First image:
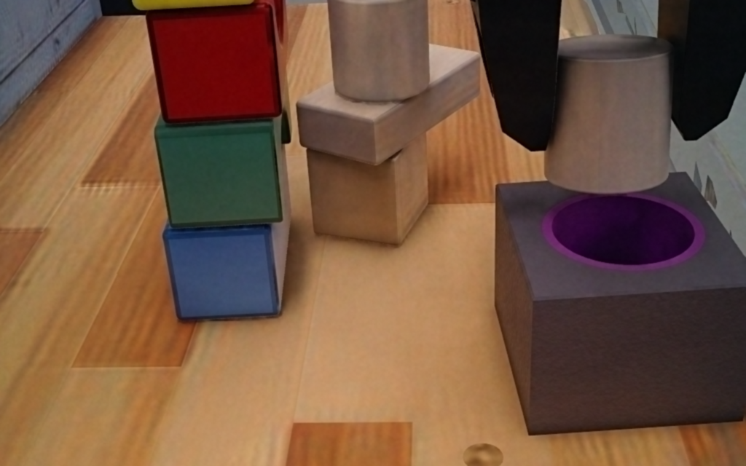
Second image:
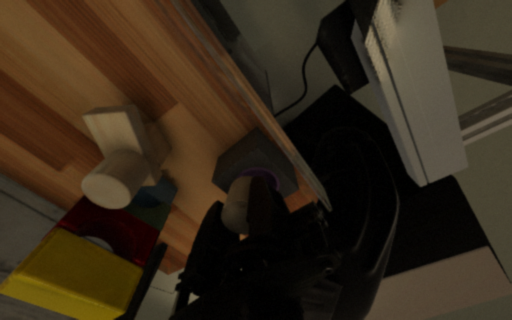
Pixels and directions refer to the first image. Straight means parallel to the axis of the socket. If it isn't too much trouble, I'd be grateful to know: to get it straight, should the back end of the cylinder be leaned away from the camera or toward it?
Toward

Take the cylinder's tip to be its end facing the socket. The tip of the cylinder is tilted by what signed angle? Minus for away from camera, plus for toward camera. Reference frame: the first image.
+8°

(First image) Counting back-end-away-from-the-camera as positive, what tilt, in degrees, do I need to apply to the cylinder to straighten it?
-8 degrees

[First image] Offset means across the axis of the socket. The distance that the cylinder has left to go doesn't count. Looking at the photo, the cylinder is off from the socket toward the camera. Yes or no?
No

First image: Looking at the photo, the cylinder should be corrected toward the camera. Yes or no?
Yes

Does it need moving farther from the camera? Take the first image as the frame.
No.

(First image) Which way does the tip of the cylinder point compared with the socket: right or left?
Right

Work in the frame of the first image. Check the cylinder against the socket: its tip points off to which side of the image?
Right

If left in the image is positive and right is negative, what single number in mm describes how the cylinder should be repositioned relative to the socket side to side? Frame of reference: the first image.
-4.7 mm

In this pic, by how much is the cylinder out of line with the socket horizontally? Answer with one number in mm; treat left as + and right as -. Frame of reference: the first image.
+4.7 mm
